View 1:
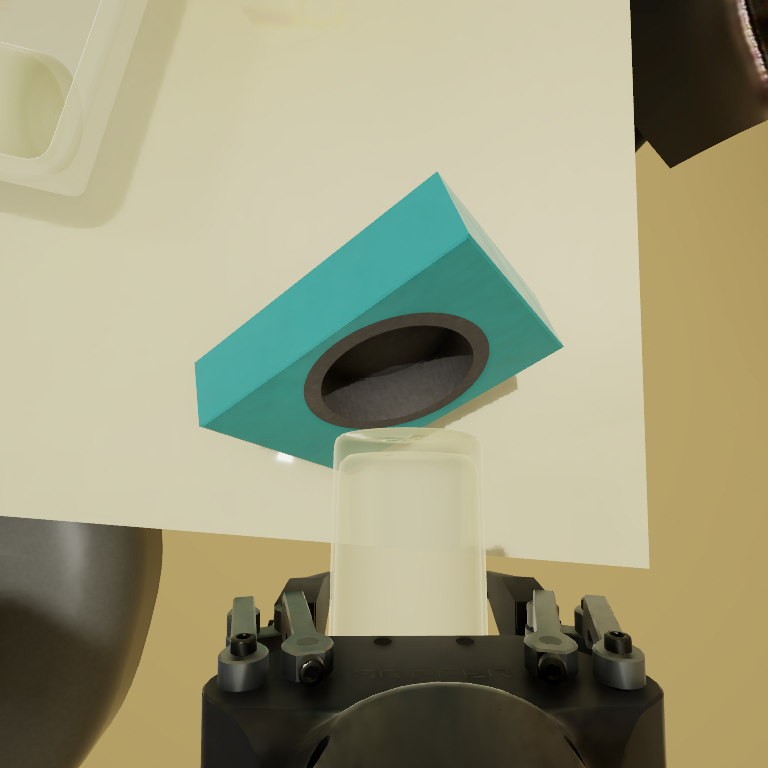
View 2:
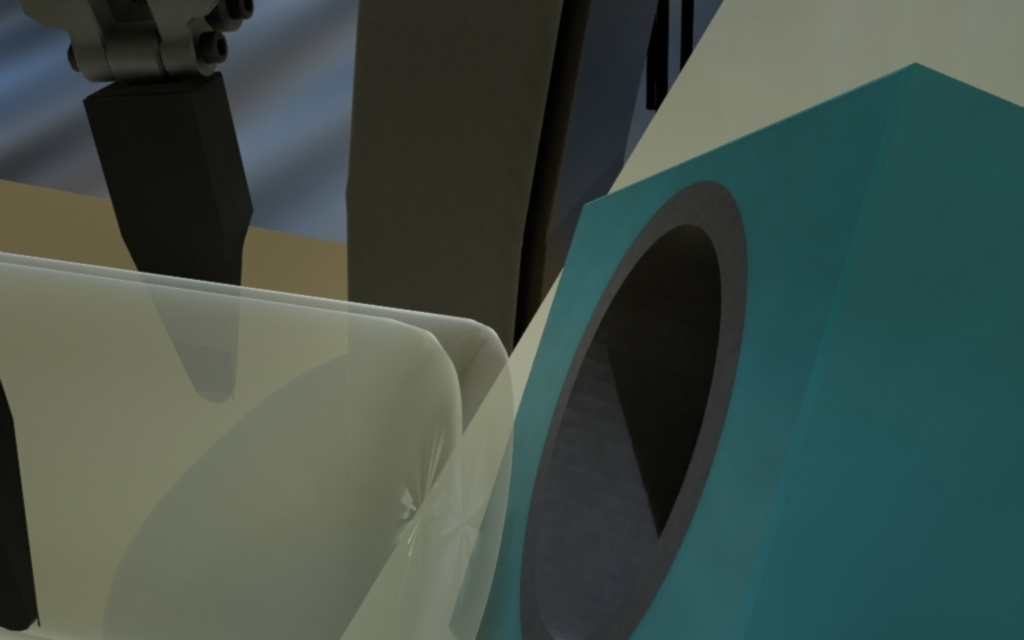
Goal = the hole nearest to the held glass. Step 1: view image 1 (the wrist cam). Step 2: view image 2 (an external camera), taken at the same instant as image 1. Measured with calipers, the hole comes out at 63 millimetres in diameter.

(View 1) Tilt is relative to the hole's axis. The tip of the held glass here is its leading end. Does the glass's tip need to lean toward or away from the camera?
It needs to lean away from the camera.
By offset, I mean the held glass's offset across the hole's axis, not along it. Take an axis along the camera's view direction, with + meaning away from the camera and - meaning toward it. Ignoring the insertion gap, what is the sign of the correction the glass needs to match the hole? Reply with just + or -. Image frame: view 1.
-
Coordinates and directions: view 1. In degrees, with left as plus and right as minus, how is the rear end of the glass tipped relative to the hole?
+18°
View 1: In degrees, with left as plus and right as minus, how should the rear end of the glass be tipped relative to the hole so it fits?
-18°
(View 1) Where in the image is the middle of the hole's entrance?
(398, 378)
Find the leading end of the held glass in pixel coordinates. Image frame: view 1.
(407, 436)
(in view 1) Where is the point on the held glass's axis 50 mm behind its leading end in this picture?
(407, 558)
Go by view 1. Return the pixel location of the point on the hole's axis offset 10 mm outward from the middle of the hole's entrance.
(405, 398)
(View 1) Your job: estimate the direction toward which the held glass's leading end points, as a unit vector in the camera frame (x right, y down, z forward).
[0.01, -0.98, 0.22]
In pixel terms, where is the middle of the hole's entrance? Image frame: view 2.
(617, 427)
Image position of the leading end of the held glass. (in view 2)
(471, 523)
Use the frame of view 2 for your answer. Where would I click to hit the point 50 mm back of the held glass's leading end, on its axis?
(176, 470)
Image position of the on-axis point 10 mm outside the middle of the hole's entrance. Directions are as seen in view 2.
(554, 406)
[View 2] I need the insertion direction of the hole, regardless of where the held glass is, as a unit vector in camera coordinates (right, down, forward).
[0.93, 0.32, 0.19]
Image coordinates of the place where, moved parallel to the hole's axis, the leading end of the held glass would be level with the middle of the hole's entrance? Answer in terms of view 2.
(551, 547)
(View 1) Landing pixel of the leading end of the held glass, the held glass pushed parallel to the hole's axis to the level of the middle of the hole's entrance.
(399, 409)
